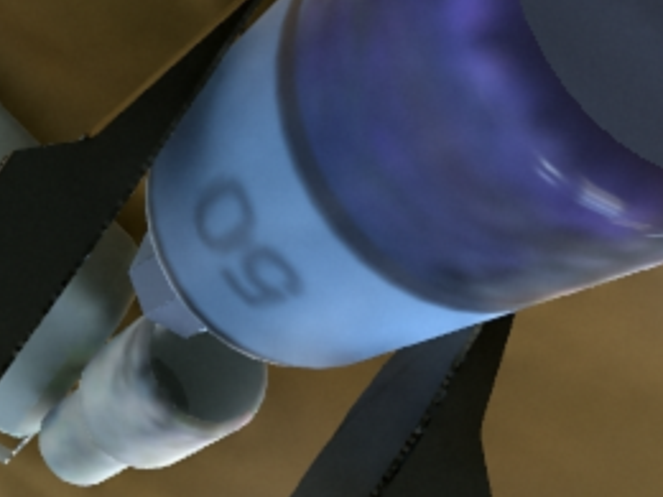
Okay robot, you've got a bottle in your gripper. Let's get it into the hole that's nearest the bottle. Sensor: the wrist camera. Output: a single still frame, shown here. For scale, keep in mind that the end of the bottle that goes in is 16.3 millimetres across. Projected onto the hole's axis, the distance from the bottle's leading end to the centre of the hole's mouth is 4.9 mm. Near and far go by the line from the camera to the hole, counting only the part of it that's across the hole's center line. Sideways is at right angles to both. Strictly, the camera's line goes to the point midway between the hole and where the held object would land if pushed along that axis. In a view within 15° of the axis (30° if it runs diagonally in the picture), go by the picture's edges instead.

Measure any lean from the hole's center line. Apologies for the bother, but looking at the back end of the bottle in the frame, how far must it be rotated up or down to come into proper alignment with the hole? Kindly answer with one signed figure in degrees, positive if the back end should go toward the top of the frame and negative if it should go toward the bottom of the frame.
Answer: +4°

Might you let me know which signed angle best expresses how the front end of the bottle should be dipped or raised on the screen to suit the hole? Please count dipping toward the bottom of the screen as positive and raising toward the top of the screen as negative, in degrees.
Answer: +4°

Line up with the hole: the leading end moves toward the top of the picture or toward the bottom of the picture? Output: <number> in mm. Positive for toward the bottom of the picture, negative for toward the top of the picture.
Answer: 11.6

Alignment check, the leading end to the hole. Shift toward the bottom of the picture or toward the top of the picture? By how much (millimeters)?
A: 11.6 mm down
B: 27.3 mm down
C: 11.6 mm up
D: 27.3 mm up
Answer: A

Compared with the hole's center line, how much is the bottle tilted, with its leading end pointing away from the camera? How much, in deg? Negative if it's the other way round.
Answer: 10

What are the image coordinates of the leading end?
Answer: (185, 278)

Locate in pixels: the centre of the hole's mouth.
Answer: (207, 360)

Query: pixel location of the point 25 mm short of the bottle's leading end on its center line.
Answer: (258, 234)

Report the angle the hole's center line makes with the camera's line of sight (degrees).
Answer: 35°

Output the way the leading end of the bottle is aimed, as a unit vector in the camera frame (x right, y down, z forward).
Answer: [-0.39, 0.19, 0.90]

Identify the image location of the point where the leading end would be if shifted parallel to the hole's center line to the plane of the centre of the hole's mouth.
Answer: (170, 290)
